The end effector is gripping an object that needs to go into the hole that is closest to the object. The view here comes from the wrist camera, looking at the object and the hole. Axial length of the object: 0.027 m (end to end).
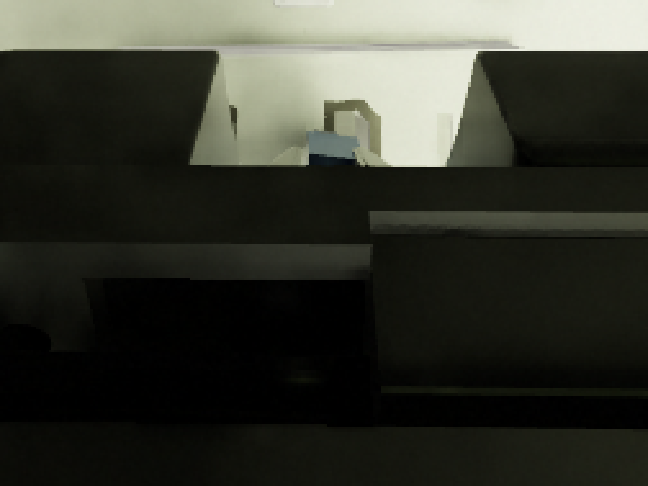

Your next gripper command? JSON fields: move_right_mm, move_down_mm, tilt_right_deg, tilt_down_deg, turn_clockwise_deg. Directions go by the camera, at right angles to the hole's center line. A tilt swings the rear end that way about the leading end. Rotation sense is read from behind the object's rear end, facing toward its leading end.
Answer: {"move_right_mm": 8.9, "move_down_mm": -2.6, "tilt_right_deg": 15, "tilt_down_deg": -2, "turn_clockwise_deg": 0}
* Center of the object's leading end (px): (325, 165)
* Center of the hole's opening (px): (352, 147)
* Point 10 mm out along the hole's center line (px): (365, 157)
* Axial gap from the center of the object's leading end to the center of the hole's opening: 4 mm
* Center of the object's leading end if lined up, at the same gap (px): (358, 151)
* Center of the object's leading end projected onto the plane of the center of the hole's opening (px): (320, 160)
